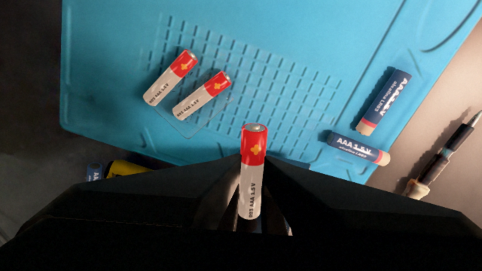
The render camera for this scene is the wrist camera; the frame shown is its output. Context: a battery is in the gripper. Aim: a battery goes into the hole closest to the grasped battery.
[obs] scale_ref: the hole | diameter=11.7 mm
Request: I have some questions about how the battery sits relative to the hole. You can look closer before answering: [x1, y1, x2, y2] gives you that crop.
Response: [170, 100, 310, 240]
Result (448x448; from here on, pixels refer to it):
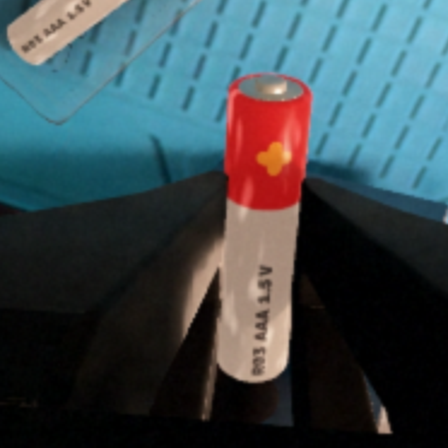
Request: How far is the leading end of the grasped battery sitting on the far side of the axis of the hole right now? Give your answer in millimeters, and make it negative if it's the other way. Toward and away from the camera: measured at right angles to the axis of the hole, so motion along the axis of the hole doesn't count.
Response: 4.6
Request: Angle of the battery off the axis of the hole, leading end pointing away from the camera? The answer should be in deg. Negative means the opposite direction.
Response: 0.0
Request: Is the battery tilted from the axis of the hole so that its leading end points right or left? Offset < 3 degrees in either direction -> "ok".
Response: ok
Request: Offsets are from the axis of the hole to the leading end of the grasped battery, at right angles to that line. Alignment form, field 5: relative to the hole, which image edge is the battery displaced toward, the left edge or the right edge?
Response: Right edge
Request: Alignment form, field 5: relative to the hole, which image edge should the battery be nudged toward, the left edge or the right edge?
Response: Left edge
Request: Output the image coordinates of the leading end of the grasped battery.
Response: [251, 359]
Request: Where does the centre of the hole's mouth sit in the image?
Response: [237, 395]
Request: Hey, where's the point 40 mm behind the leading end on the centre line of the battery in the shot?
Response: [269, 109]
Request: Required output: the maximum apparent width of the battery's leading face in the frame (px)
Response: 71 px
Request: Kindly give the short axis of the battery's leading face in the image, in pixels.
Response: 50 px
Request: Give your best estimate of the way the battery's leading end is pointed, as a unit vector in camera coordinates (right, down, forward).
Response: [-0.04, 0.91, 0.41]
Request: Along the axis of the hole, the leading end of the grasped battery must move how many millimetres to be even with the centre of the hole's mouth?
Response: 2.6 mm
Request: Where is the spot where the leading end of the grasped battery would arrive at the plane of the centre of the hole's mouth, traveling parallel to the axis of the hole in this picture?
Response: [250, 372]
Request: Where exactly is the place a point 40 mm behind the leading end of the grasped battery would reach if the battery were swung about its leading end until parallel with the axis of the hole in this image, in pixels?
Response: [268, 109]
